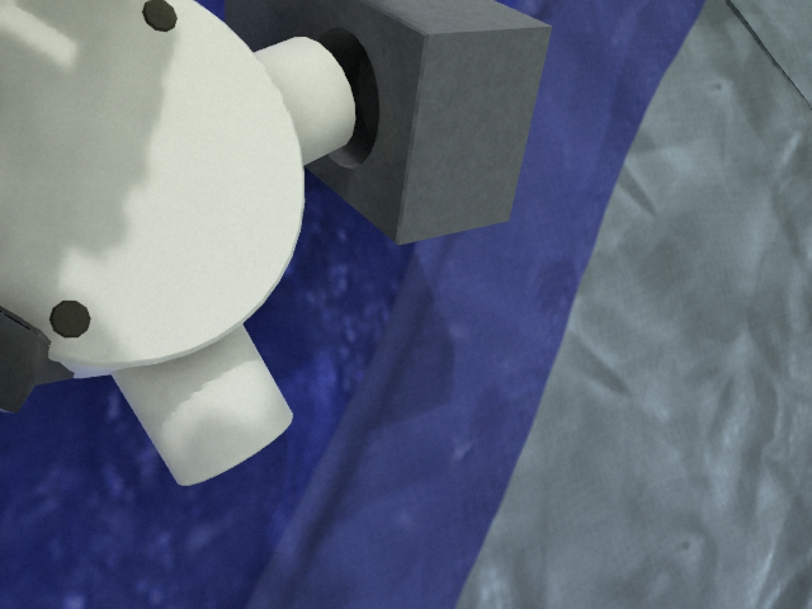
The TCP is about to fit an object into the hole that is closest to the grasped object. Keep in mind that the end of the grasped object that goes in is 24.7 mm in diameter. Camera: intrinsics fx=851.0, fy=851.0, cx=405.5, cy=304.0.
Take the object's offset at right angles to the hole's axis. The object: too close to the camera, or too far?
Too far

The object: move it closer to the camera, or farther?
Closer

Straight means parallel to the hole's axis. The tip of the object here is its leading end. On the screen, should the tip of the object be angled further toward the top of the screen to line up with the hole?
No

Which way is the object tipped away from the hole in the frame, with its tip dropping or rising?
rising

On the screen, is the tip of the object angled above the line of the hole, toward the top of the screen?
Yes

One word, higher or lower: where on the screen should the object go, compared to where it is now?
lower

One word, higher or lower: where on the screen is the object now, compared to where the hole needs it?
higher

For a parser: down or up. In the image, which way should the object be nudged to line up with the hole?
down

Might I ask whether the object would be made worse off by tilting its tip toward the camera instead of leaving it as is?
No
